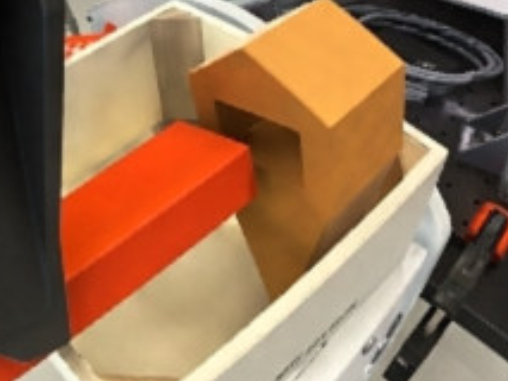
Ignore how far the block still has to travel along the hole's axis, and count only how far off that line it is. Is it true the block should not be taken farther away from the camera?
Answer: Yes

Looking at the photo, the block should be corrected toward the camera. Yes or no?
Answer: Yes

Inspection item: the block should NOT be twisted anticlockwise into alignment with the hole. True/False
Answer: True

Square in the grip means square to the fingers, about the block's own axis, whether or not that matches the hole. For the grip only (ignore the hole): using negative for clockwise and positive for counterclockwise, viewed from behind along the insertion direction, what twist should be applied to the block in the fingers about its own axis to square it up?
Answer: 5.0°

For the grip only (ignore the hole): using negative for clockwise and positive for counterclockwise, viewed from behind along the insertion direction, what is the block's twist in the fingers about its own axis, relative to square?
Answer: -5.0°

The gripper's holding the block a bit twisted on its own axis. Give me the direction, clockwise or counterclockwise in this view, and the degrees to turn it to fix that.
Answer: Counterclockwise, 5.0°
